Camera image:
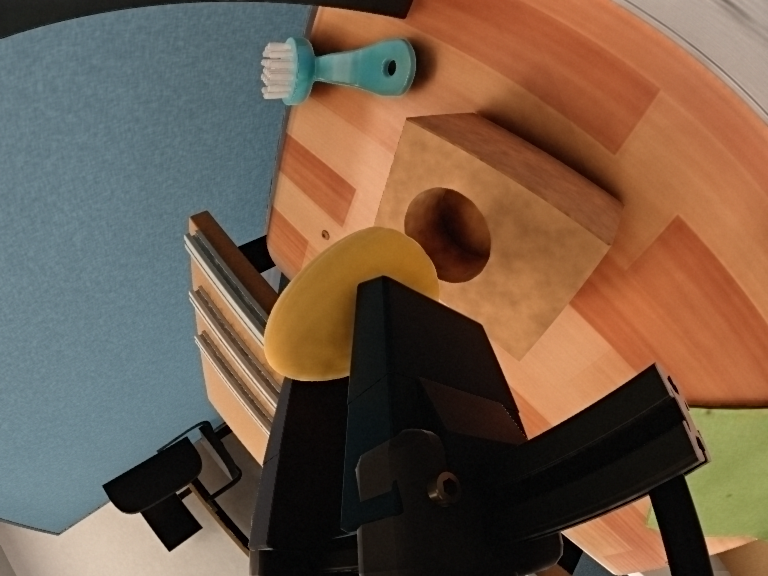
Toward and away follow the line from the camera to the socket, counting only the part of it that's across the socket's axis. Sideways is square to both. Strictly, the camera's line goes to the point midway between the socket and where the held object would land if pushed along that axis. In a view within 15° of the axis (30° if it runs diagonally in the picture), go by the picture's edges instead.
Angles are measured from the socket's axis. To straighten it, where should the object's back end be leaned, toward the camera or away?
It should be leaned away from the camera.
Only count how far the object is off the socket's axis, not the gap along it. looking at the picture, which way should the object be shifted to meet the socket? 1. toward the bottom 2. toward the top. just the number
2
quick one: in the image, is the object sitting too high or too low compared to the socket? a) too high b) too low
b
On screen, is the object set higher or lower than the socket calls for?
lower
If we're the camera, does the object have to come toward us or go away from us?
toward us
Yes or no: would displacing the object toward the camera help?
Yes
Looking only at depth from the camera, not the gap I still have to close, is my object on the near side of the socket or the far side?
It's on the far side.
